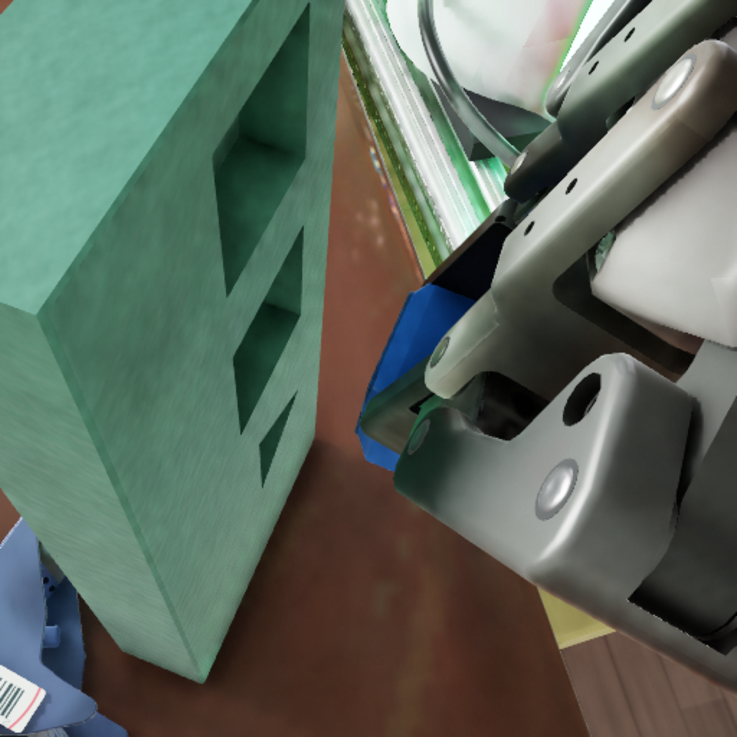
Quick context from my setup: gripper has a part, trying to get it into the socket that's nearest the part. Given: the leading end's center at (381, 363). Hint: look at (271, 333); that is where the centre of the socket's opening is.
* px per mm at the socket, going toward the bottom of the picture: 4.4
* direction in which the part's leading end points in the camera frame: [-0.92, -0.38, 0.06]
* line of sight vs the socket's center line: 77.3°
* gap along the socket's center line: 26.3 mm
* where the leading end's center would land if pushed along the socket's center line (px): (271, 323)
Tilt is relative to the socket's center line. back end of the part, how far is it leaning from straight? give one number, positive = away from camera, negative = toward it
+2.5°
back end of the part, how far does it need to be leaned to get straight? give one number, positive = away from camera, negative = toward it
-2.5°
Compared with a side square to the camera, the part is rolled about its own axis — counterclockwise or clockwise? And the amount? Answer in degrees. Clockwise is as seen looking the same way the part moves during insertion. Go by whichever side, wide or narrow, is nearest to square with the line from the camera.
30.8° clockwise
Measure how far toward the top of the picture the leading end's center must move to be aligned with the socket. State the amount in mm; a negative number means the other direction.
-2.3
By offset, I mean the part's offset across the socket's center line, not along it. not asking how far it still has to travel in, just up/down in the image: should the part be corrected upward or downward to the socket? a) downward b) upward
a
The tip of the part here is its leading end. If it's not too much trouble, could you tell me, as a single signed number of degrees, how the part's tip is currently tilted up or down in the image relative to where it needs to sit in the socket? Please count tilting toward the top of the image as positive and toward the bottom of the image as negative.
+2.1°
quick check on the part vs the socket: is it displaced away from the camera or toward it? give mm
toward the camera, 3.0 mm
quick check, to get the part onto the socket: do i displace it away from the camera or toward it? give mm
away from the camera, 3.0 mm
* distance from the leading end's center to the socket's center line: 3.8 mm
